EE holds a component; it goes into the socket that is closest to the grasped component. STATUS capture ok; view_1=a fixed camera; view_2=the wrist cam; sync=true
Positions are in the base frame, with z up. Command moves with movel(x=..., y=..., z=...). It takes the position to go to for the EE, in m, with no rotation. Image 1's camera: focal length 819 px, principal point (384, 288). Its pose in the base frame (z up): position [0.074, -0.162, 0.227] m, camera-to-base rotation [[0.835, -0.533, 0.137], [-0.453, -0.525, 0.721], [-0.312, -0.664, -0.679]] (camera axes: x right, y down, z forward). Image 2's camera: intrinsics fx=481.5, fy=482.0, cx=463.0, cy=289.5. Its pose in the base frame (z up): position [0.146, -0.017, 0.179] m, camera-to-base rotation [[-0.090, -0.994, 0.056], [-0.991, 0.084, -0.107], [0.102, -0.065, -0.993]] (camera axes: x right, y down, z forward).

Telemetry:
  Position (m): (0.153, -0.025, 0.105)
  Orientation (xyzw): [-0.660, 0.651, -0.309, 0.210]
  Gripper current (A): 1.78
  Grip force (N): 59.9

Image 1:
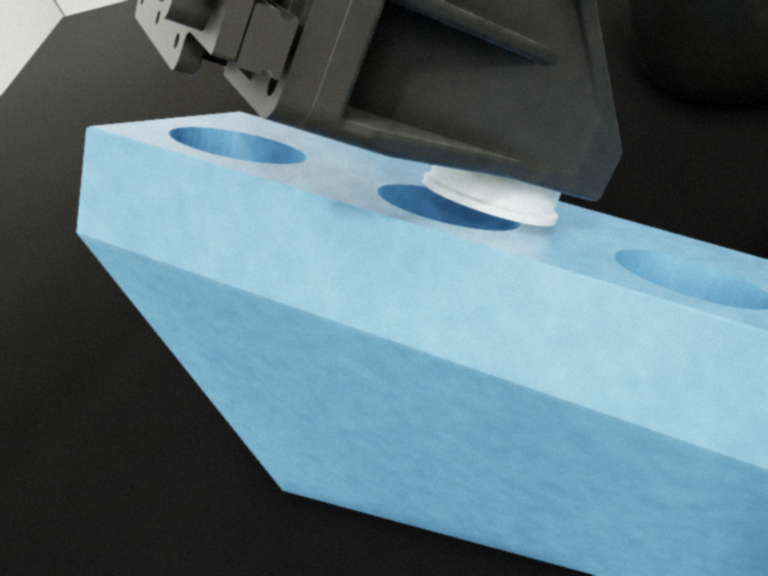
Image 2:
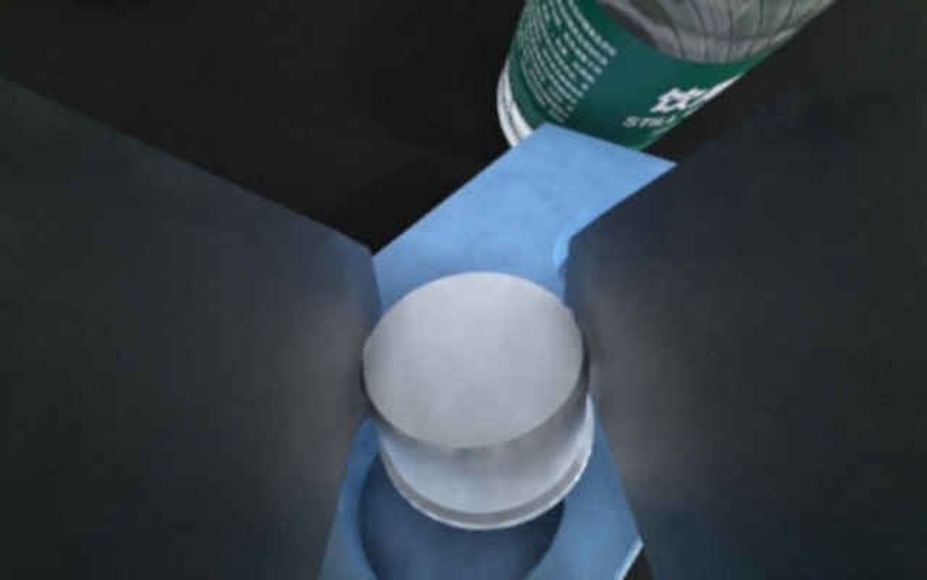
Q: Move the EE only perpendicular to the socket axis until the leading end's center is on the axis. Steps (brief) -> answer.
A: Now at (0.153, -0.025, 0.105)
Move by (-0.005, 0.006, 0.003)
x: 0.153 - 0.005 = 0.148
y: -0.025 + 0.006 = -0.019
z: 0.105 + 0.003 = 0.108
=> movel(x=0.148, y=-0.019, z=0.108)
